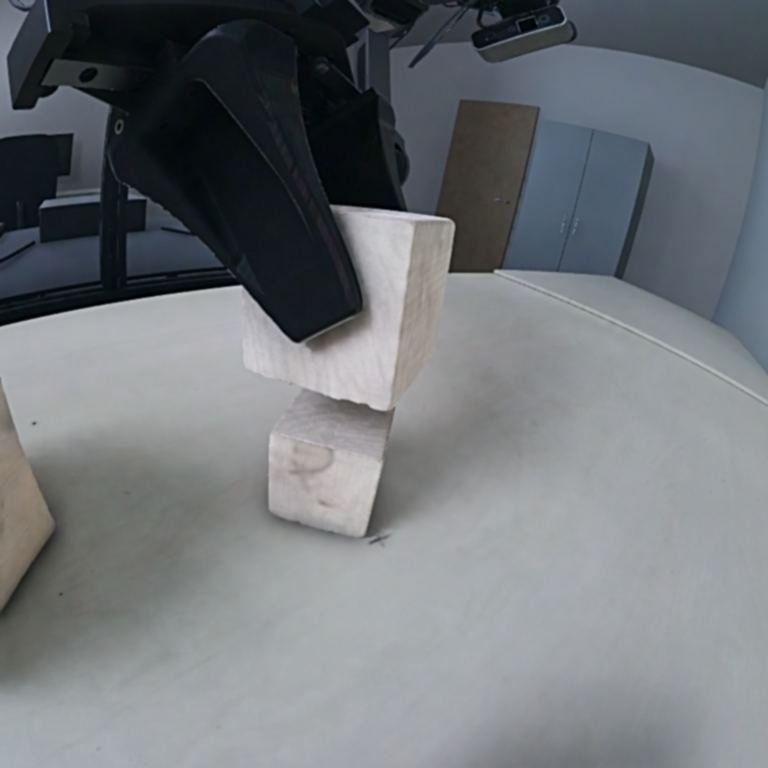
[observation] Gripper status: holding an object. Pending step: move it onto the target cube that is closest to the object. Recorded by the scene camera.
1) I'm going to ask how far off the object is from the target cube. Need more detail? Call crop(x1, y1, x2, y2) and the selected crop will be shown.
crop(190, 140, 560, 510)
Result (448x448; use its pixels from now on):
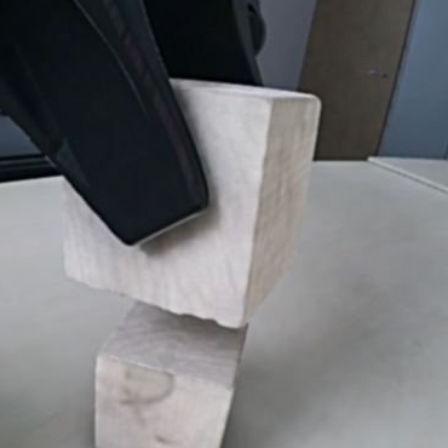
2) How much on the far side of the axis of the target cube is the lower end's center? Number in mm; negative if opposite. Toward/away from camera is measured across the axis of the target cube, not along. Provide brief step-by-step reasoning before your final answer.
Lower end at (190, 267), target cube at (180, 333)
Gap along the axis ≈ 21.7 mm
Pushed straight on, it lands at (179, 333)
Its miss has a component of 0.4 px further from the camera
Scale that way ≈ 1.84 px/mm
Offset = 0.4 / 1.84 = 0.2 mm
=> 0.2
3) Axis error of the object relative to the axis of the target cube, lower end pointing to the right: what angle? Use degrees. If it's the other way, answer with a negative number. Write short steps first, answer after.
Lower end at (190, 267)
30 mm back along its center line: (198, 160)
If it were straight, that would be at (208, 161)
The difference has a component of 9.3 px to the left
At about 3.95 px/mm, that's 9.3 / 3.95 = 2.4 mm
Its top leans asin(2.4 / 30) = 5° that way, so its lower end points to the right
=> 5
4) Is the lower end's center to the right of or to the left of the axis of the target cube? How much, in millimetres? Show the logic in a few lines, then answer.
Lower end at (190, 267), target cube at (180, 333)
Gap along the axis ≈ 21.7 mm
Pushed straight on, it lands at (179, 333)
Its miss has a component of 0.8 px to the left
Scale that way ≈ 3.37 px/mm
Offset = 0.8 / 3.37 = 0.2 mm
=> Left, 0.2 mm
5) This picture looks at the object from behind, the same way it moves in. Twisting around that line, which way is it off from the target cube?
Clockwise.
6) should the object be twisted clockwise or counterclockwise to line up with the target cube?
counterclockwise
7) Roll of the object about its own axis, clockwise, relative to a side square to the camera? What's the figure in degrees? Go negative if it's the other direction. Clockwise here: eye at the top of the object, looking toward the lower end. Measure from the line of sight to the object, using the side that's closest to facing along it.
24
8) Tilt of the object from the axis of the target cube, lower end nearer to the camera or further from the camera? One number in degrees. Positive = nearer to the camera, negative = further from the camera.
1
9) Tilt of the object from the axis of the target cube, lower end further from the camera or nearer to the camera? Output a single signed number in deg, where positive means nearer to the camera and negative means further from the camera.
1
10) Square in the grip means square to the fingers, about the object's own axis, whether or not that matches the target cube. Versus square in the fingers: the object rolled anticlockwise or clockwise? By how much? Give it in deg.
Clockwise, 1 degree
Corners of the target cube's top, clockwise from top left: (138, 291), (250, 317), (234, 388), (95, 353)
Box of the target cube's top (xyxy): [95, 291, 250, 388]
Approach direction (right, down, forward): [-0.19, 0.87, 0.46]
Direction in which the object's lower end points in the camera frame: [-0.11, 0.89, 0.45]
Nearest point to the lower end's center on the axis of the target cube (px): (190, 268)
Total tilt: 5 degrees
